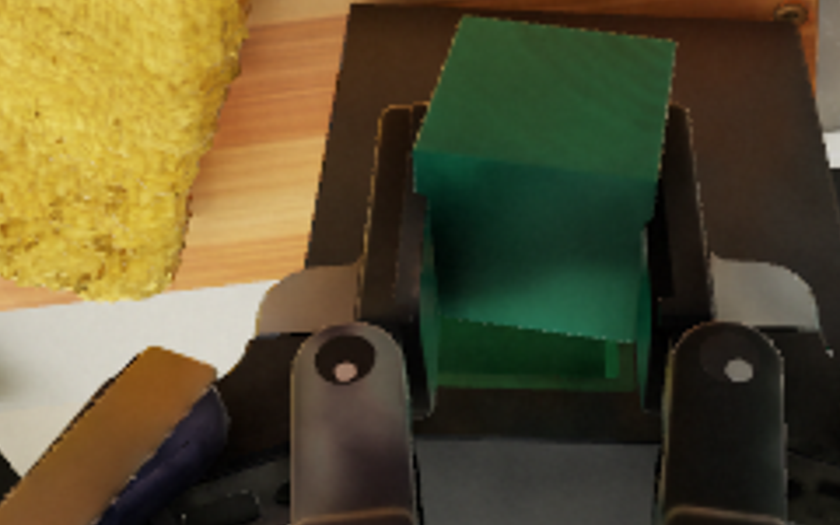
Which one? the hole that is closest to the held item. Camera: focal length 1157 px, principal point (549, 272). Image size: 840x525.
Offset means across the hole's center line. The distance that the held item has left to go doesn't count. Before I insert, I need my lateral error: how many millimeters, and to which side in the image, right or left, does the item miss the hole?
4.0 mm, right
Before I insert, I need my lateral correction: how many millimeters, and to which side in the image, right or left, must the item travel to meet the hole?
4.0 mm, left
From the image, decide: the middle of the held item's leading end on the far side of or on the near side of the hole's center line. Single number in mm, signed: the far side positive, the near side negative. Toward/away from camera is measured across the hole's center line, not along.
-5.7
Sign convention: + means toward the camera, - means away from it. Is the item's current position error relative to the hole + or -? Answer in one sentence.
The error is +.
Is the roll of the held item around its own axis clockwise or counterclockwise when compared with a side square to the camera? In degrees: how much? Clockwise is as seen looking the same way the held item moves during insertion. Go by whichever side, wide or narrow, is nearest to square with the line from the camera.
clockwise, 7°
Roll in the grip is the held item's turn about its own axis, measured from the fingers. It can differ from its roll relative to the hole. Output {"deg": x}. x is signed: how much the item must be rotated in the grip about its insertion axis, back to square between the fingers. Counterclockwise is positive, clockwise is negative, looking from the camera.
{"deg": 10}
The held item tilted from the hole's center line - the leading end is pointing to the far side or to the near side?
near side
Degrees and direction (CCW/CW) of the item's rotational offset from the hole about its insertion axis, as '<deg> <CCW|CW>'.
9 CW
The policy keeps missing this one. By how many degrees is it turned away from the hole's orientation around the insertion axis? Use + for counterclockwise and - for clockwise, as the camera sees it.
-9°
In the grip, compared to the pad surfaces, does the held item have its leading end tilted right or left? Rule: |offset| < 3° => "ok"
ok
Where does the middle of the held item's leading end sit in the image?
(544, 255)
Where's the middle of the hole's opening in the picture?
(515, 292)
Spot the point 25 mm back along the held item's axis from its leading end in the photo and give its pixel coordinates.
(550, 117)
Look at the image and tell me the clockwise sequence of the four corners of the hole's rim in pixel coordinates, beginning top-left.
(421, 215), (611, 221), (619, 377), (406, 371)
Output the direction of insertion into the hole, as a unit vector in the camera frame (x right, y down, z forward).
[-0.05, 0.64, 0.77]
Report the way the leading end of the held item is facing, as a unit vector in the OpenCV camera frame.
[-0.04, 0.69, 0.72]
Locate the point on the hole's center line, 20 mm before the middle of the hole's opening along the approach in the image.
(519, 204)
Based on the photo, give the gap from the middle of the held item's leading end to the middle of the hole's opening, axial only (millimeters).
16.0 mm
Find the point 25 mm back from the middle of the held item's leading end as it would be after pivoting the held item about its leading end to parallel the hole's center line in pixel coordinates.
(554, 126)
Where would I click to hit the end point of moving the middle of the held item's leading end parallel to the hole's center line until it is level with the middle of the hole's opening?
(539, 322)
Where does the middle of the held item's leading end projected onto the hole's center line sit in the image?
(518, 223)
